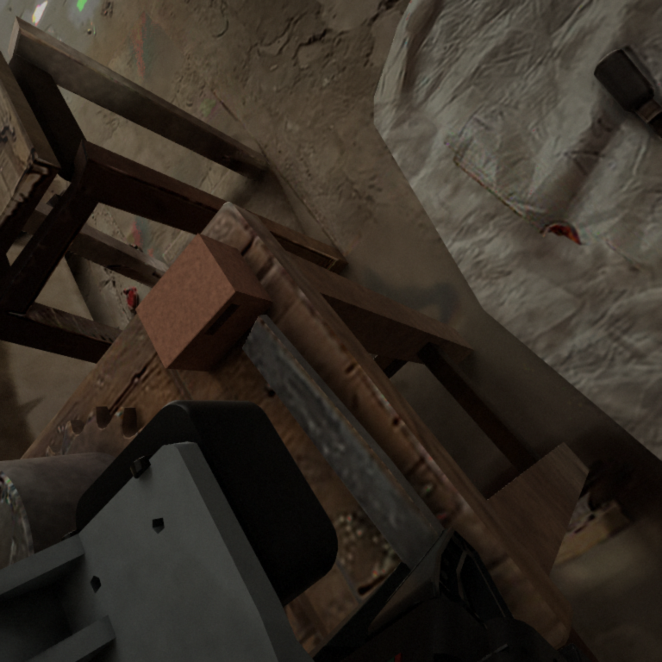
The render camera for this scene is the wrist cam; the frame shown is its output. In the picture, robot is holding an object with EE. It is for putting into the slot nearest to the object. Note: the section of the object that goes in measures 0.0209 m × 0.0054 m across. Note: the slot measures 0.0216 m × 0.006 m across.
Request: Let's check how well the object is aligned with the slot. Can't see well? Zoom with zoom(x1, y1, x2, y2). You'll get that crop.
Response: zoom(130, 240, 370, 480)
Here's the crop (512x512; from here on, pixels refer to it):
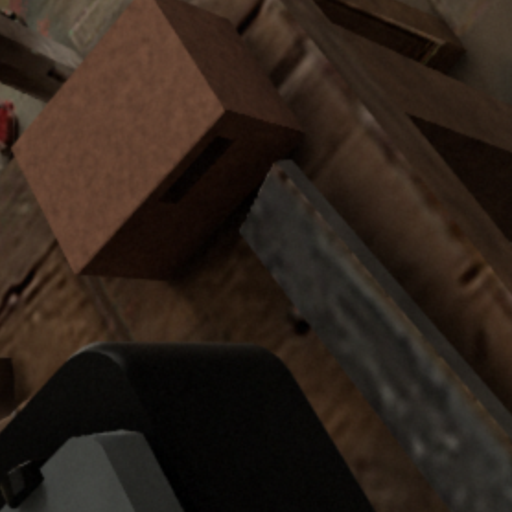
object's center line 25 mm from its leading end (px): x=328, y=274
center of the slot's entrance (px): x=196, y=170
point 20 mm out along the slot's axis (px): x=236, y=237
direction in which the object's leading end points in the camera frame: [-0.61, -0.69, 0.38]
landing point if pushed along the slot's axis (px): x=233, y=145

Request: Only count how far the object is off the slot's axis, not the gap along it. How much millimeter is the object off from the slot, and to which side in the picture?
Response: 10.0 mm to the right

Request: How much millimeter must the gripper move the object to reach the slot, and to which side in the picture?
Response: 10.0 mm to the left

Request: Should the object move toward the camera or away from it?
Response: away

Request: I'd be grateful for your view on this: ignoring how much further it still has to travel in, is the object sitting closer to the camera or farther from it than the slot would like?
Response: closer
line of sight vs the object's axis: 62°
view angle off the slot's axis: 57°

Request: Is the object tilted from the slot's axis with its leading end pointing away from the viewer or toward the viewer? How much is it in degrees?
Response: 1° toward

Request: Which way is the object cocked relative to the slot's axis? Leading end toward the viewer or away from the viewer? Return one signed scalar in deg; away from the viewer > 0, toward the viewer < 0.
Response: -1
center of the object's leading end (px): x=263, y=192

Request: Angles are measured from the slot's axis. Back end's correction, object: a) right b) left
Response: b

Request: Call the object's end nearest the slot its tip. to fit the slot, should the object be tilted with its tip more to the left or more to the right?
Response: right

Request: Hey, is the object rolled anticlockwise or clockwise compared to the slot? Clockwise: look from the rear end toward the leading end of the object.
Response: anticlockwise

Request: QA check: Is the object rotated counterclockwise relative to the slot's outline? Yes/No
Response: Yes
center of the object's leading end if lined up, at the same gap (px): x=225, y=218
